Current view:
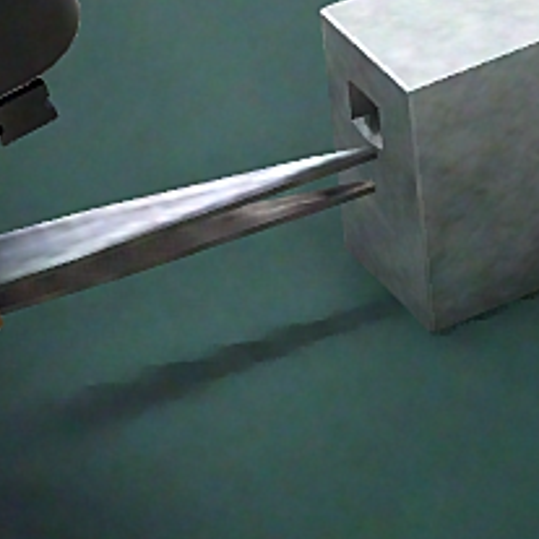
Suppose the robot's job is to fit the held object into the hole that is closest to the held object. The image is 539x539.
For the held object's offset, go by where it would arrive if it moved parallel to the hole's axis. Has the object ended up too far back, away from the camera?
No
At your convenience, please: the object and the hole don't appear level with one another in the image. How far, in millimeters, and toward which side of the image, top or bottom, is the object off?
Toward the bottom, 7.1 mm
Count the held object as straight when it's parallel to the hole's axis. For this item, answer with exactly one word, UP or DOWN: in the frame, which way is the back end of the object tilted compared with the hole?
UP
